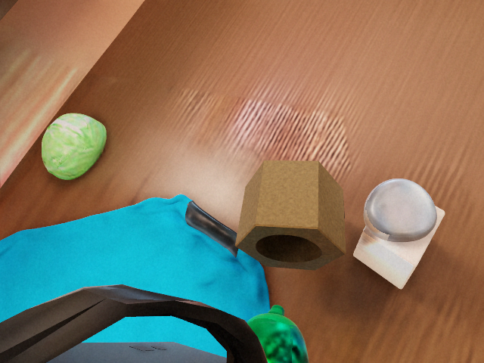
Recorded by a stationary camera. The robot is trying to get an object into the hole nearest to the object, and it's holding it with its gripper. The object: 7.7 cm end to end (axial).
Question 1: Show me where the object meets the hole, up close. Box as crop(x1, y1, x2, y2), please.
crop(180, 113, 430, 363)
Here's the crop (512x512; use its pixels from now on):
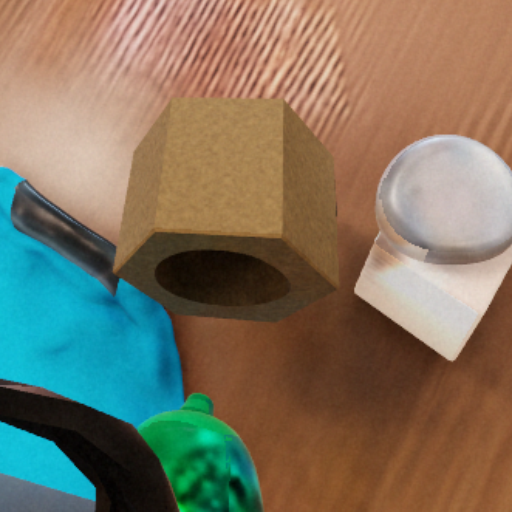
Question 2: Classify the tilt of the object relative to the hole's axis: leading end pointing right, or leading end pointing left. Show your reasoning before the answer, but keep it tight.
Leading end at (200, 394)
10 mm back along its center line: (193, 451)
If it were straight, that would be at (196, 451)
The difference has a component of 2.7 px left
At about 5.56 px/mm, that's 2.7 / 5.56 = 0.5 mm
Its back end leans asin(0.5 / 10) = 3° that way, so its leading end points right
So: Right
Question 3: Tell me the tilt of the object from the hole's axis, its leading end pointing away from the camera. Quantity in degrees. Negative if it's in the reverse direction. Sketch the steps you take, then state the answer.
If it were straight, the object would be seen about 75° from end-on
It's seen about 77° from end-on
Its back end leans 77 - 75 = 2° farther from the camera, so its leading end points closer to the camera
So: -2
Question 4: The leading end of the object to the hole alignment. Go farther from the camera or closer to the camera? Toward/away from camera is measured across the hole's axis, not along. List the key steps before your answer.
Leading end at (200, 394), hole at (221, 281)
Gap along the axis ≈ 25.6 mm
Pushed straight in, it lands at (210, 271)
Its miss has a component of 8.6 px closer to the camera
Scale that way ≈ 2.0 px/mm
Offset = 8.6 / 2.0 = 4.3 mm
So: Farther
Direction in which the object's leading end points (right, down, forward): [0.19, -0.82, 0.54]
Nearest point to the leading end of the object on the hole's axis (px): (213, 402)
